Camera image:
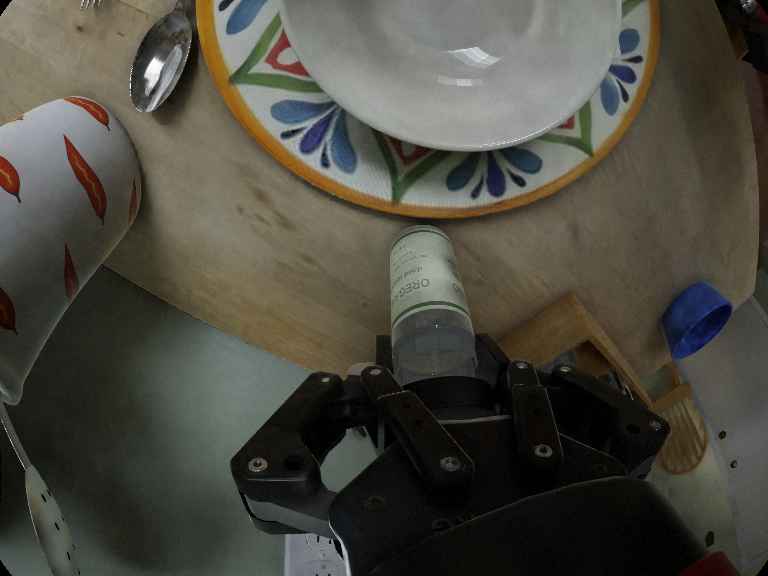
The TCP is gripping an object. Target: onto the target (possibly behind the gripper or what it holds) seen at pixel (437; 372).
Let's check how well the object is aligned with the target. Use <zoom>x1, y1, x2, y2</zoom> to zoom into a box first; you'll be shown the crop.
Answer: <zoom>330, 270, 510, 450</zoom>
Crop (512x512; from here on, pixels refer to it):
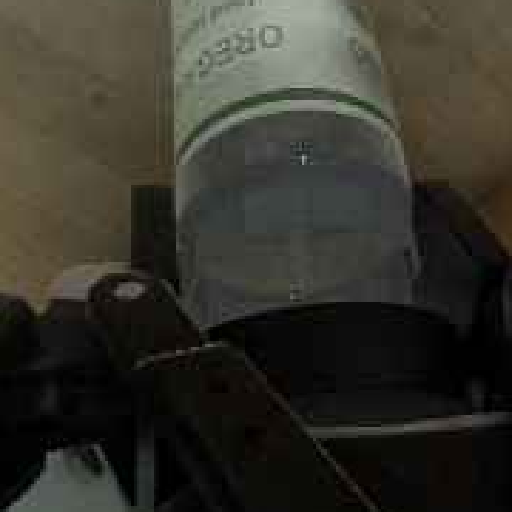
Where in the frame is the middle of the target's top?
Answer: [305, 291]
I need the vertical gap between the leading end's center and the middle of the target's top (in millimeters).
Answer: 18.4 mm
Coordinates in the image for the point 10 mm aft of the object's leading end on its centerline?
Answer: [319, 421]
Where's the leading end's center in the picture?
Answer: [313, 365]
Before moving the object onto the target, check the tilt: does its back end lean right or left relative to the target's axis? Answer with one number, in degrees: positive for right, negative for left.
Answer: -1
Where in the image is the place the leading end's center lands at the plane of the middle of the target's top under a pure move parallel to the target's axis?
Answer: [302, 274]
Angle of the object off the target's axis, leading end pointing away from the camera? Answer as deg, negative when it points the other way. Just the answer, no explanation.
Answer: -5
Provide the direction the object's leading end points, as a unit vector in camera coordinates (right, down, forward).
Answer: [-0.02, -0.75, 0.66]
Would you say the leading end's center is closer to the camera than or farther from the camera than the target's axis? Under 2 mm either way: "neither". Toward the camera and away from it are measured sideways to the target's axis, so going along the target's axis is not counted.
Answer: closer
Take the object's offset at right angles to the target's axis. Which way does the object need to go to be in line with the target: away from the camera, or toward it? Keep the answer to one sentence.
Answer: It needs to go away from the camera.
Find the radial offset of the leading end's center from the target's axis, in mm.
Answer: 6.0 mm
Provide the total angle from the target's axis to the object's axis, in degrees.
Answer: 5°
